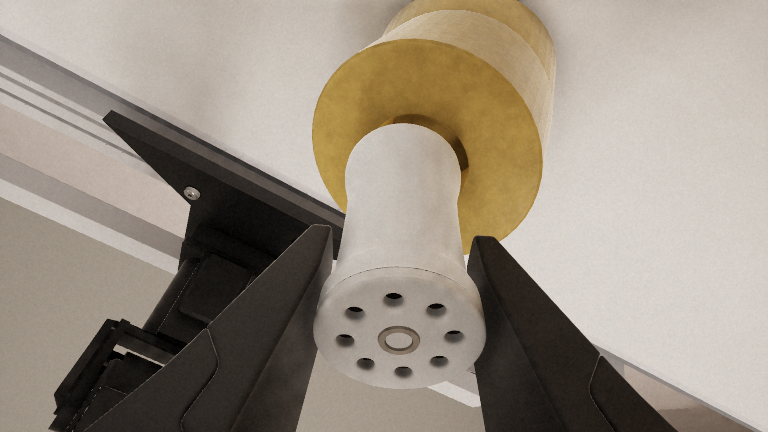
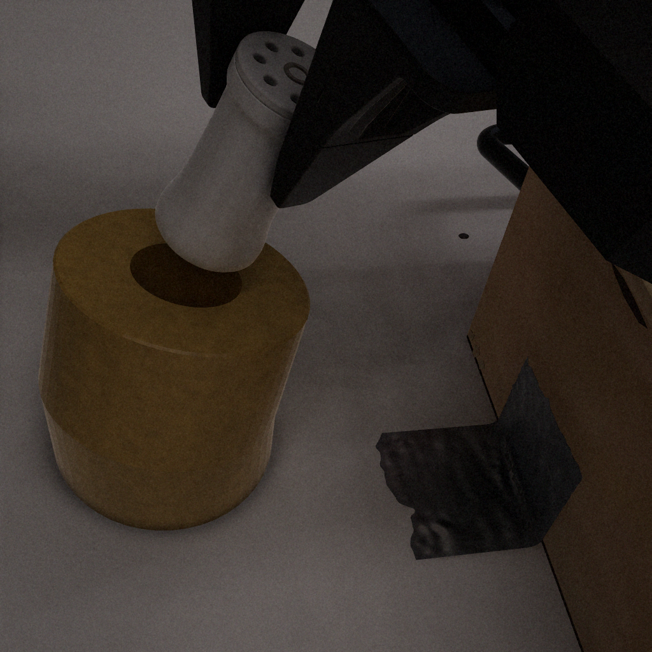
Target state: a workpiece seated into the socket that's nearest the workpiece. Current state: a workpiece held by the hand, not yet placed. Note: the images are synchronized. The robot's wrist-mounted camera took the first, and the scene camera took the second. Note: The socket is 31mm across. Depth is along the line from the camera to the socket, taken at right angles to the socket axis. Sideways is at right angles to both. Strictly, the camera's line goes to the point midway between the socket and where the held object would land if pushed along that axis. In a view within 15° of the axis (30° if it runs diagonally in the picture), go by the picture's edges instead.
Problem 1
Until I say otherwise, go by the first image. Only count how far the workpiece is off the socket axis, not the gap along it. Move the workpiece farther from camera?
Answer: Yes

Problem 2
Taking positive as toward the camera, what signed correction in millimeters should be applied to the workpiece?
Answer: -3 mm
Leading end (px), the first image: (402, 173)
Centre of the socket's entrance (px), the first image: (416, 163)
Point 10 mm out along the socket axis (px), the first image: (406, 179)
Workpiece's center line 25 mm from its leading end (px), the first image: (401, 229)
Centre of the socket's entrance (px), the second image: (186, 273)
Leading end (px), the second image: (206, 231)
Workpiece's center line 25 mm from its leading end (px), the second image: (244, 166)
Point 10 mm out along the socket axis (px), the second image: (193, 243)
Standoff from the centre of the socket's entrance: 13 mm
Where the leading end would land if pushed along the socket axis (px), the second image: (197, 271)
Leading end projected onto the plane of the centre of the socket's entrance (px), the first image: (417, 152)

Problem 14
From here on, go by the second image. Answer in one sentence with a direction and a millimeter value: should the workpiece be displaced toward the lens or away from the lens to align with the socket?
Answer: It should be displaced 3 mm toward the lens.

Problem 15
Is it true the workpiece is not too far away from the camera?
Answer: No

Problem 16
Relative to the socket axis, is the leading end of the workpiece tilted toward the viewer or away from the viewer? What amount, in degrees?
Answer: Away, 14 deg
